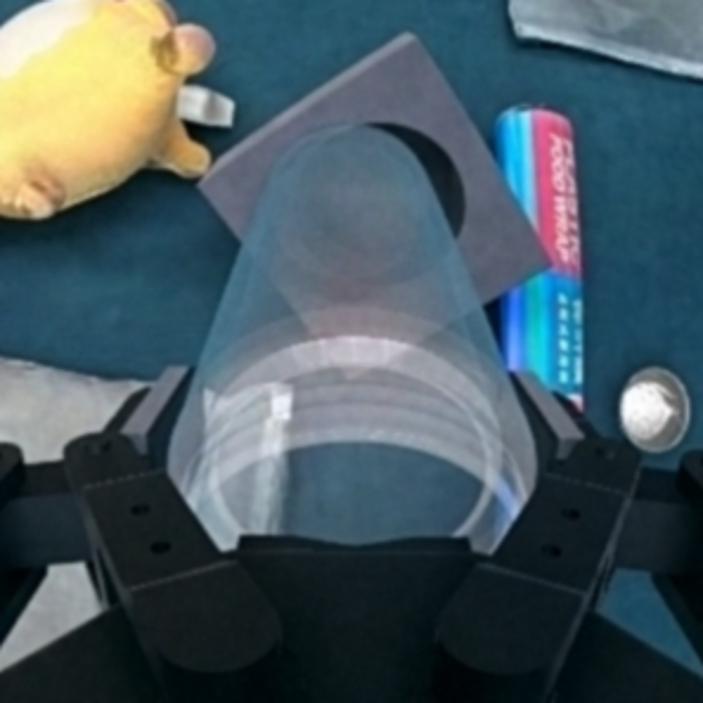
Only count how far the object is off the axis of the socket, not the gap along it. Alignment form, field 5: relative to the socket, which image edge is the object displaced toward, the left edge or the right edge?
Left edge
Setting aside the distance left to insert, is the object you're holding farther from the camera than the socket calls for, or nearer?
Nearer
